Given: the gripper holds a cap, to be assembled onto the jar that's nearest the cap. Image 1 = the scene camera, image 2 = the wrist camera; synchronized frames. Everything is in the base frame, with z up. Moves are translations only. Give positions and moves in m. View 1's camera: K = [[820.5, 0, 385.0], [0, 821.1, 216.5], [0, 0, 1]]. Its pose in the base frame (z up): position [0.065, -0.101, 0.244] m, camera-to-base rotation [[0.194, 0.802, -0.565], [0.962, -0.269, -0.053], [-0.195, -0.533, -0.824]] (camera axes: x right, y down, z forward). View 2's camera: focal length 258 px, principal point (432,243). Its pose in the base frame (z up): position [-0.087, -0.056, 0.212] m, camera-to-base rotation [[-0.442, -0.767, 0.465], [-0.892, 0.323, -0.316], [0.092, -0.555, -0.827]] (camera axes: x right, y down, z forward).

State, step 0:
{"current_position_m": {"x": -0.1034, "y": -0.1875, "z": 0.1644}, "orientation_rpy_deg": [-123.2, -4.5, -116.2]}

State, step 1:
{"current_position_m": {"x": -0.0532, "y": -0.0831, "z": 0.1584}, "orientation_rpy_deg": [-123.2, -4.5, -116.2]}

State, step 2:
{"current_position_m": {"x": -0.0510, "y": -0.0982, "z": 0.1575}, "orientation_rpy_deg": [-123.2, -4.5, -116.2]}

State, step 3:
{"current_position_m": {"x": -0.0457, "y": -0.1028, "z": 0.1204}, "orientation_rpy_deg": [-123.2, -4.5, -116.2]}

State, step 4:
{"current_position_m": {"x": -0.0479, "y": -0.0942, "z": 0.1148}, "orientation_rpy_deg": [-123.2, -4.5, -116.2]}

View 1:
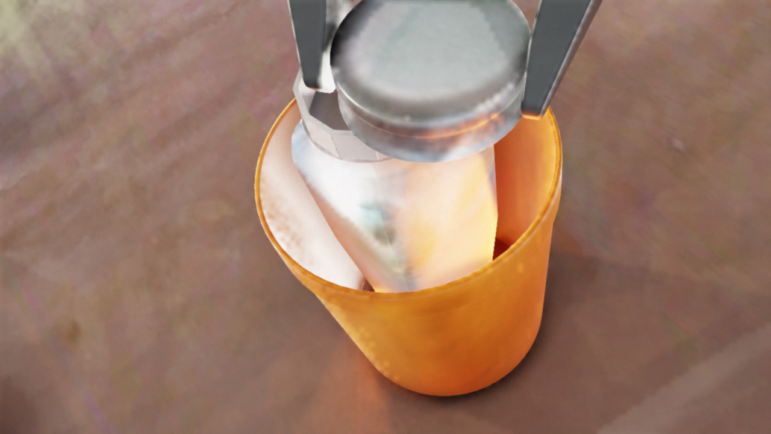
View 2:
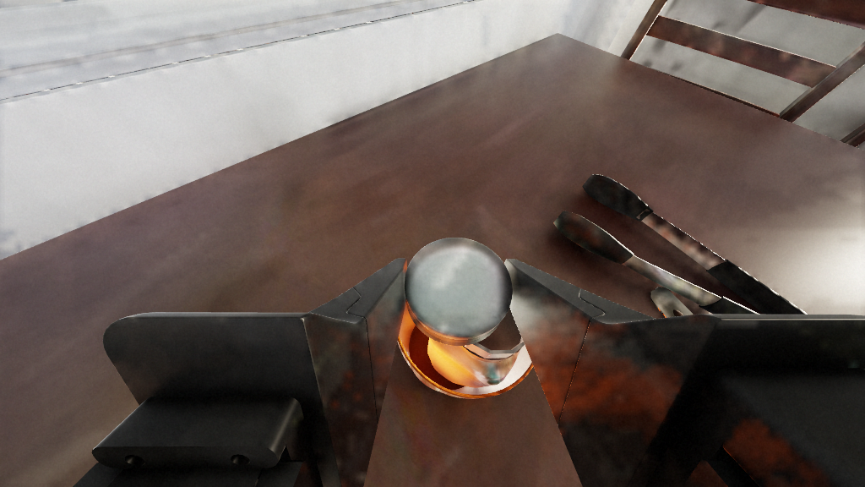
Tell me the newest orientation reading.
[-123.2, -4.5, -116.2]
